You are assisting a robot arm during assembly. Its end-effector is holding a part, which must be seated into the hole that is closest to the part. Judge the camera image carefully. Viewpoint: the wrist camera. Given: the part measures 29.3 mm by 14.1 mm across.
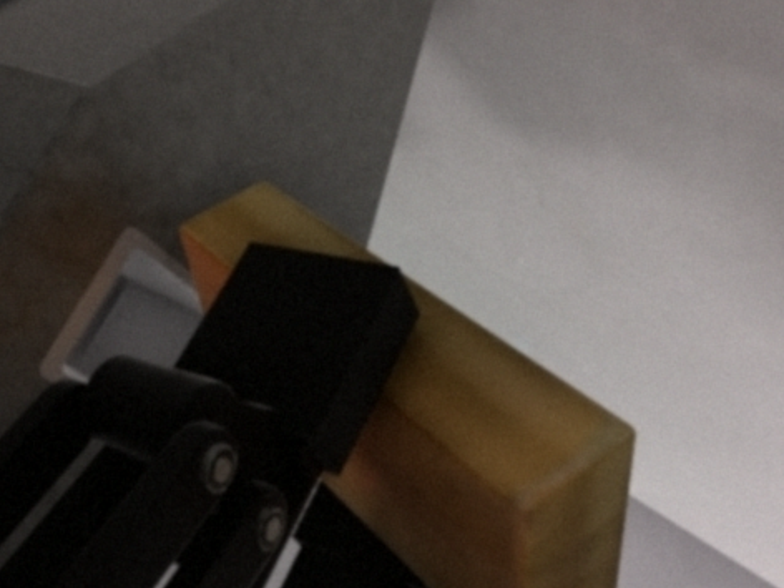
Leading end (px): [241, 284]
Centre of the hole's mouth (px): [171, 355]
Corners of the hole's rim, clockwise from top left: [135, 244], [262, 343], [201, 448], [58, 370]
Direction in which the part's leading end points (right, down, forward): [-0.53, -0.46, 0.71]
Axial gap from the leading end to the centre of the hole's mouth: 0.009 m
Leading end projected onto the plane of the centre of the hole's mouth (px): [197, 265]
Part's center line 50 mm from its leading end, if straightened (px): [572, 427]
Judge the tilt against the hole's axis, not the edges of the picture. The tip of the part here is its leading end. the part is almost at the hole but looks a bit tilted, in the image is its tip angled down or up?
its tip is angled up.
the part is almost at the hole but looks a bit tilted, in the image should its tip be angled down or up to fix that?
its tip should be angled down.
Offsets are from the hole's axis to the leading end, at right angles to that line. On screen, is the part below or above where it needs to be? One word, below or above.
above
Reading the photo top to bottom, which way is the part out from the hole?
Toward the top
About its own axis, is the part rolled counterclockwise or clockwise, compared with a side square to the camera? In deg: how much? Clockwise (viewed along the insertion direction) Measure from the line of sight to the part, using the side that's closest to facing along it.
Clockwise, 28°
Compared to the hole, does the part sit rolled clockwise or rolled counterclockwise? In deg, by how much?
Clockwise, 28°
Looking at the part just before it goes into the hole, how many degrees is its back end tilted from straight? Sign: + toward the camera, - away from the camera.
+5°
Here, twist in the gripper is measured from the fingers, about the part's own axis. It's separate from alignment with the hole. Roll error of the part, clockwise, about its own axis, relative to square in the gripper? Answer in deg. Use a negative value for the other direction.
15
